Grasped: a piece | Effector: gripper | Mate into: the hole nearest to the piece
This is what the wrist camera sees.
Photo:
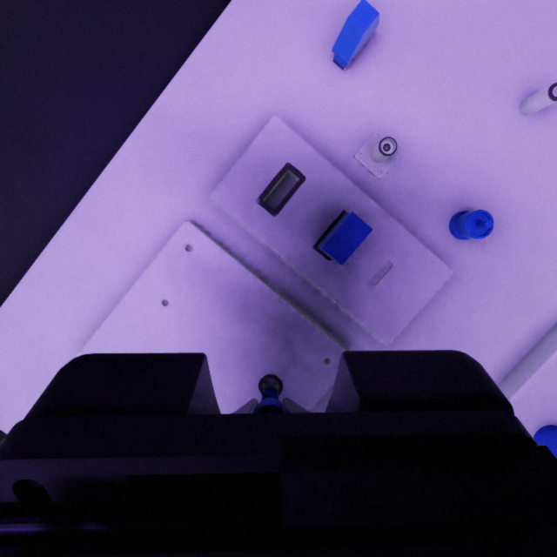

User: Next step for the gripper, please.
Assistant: Tilt the piece's back end 4° further from the camera, pivoting on its leading end. Move the piece 2.8 mm nearer to the camera. Then guide it straight in.
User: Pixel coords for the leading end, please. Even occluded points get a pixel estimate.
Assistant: (270, 393)
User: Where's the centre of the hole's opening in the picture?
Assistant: (270, 386)
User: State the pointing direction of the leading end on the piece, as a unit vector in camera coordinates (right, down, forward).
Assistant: [-0.03, -0.05, 1.00]
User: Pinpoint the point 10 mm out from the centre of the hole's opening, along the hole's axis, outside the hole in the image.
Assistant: (270, 395)
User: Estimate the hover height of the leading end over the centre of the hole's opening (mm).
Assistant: 2.7 mm
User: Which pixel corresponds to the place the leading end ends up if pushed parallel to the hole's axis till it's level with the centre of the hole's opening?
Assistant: (270, 391)
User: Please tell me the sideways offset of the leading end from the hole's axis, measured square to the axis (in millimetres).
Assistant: 2.9 mm
